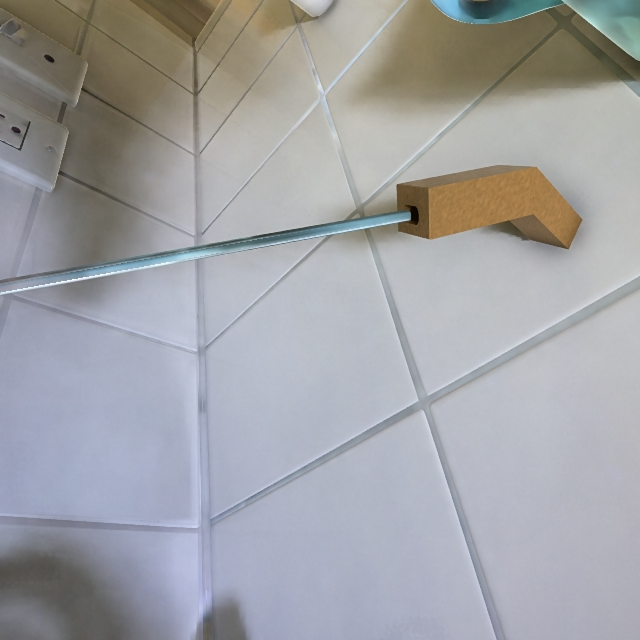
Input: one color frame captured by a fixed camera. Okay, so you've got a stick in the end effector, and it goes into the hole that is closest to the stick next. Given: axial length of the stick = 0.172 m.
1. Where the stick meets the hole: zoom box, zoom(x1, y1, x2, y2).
zoom(300, 170, 450, 320)
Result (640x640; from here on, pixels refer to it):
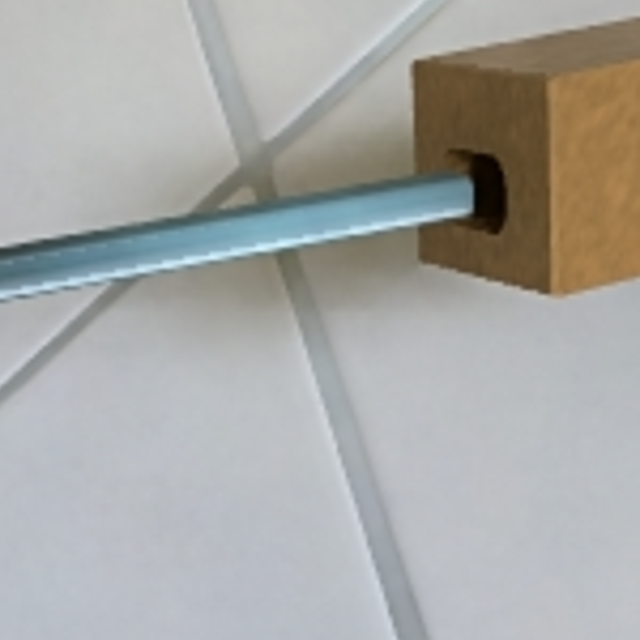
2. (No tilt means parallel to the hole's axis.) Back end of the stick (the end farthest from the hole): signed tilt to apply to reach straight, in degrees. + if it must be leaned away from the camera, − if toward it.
-3.0°
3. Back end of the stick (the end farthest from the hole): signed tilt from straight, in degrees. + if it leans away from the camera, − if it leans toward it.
3.0°
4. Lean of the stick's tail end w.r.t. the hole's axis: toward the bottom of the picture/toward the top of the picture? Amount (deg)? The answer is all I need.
up, 2.0°
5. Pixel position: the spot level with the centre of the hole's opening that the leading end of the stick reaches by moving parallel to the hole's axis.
x=473, y=189
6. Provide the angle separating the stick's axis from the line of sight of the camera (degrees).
58.6°
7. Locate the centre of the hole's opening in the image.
x=473, y=191
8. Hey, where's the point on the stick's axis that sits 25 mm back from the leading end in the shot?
x=99, y=256
